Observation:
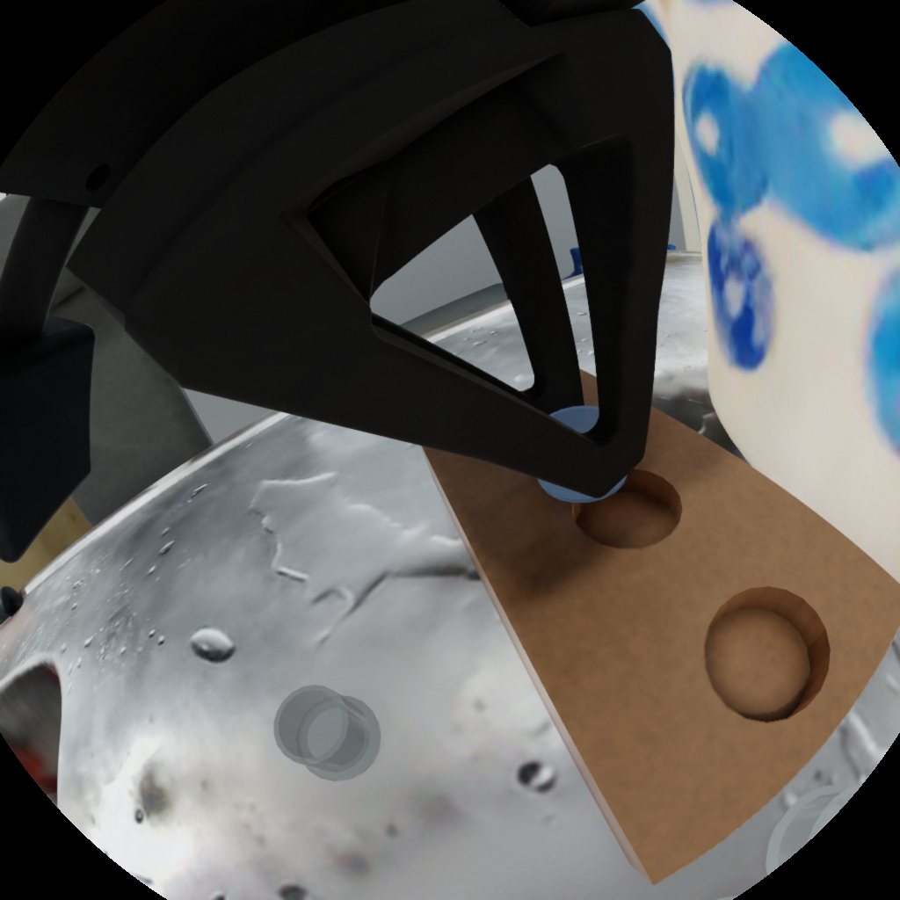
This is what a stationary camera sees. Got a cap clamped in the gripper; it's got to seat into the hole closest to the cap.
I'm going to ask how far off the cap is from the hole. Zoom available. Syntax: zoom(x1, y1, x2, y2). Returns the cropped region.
zoom(450, 350, 750, 650)
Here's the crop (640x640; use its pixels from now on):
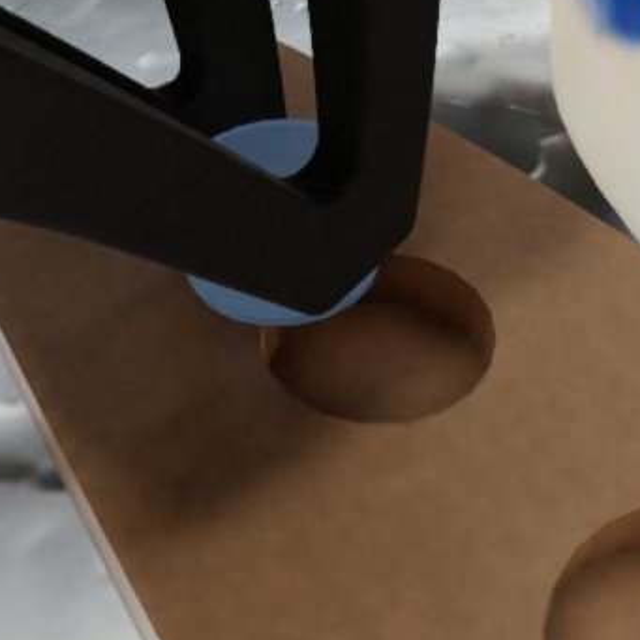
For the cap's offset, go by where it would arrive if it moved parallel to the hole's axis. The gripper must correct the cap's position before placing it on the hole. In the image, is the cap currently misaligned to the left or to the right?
To the left
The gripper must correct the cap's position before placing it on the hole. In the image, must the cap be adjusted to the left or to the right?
To the right
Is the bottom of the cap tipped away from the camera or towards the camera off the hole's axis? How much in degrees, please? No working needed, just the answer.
1° towards
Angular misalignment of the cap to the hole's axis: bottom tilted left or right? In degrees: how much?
1° right
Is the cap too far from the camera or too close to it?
Too far from the camera, by 10.7 mm.
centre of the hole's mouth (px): (378, 329)
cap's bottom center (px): (284, 260)
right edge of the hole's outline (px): (495, 324)
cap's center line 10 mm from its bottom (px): (277, 186)
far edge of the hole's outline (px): (372, 252)
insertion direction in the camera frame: [0.27, 0.81, 0.52]
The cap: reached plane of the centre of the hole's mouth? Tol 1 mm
yes
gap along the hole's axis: 0.9 mm
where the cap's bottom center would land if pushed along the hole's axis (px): (284, 265)
